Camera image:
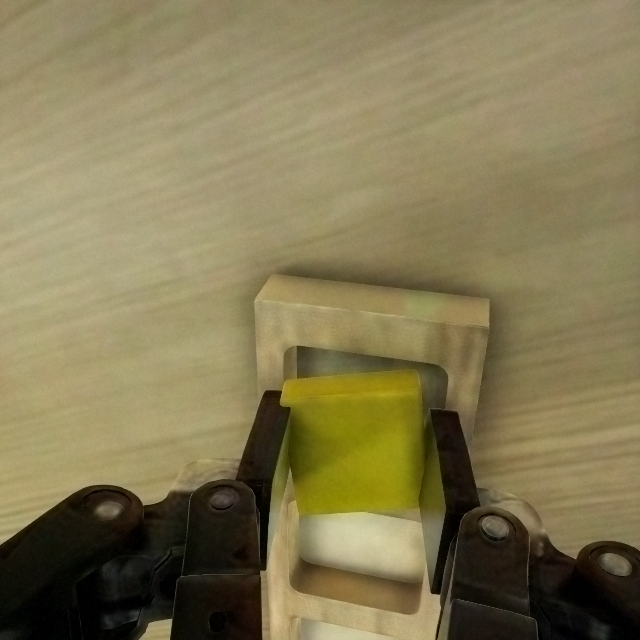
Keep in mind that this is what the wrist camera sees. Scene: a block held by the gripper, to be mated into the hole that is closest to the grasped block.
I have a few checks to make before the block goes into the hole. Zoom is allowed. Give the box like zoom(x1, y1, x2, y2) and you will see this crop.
zoom(230, 300, 500, 570)
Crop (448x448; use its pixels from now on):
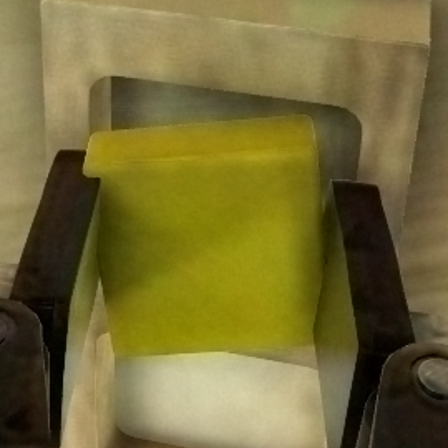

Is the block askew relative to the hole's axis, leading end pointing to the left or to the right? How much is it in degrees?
left, 8°

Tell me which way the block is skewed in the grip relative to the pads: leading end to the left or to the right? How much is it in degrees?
0°

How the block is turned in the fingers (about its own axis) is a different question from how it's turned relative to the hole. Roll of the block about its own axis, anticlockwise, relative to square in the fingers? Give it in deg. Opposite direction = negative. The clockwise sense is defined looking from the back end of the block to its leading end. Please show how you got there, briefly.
Across its leading end, its midline runs from [105, 225] to [319, 209]
Square in the fingers, that would run from [104, 207] to [318, 228]
So it's rolled about 12° anticlockwise
Answer: +12

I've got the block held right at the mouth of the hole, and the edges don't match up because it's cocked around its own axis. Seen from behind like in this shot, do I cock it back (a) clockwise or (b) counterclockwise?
a

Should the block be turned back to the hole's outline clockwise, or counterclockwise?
clockwise

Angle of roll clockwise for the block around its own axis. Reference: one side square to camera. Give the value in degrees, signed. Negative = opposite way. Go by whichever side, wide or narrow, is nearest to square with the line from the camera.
-7

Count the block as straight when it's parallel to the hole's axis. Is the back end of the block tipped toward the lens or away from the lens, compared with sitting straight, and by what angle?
Toward the lens, 9°

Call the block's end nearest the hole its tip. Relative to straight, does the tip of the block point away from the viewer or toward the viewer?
away

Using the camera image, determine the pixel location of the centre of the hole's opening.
[218, 200]

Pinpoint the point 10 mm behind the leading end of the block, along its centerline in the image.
[210, 256]

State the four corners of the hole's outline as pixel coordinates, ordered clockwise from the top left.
[87, 72], [366, 110], [339, 319], [92, 276]

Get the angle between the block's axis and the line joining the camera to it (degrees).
32°

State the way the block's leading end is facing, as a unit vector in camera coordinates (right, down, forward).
[0.06, -0.38, 0.92]

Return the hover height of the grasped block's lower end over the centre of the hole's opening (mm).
4.7 mm

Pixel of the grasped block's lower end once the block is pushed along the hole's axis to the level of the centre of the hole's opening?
[216, 198]
